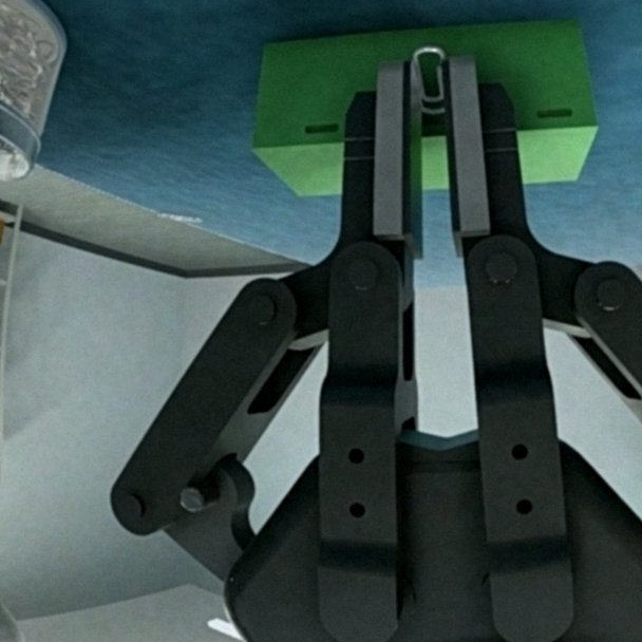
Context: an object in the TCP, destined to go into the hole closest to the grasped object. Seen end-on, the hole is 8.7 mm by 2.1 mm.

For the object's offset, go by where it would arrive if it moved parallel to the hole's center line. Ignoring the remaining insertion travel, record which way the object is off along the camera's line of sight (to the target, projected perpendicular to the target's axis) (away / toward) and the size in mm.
Away, 2.2 mm

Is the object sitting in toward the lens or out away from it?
out
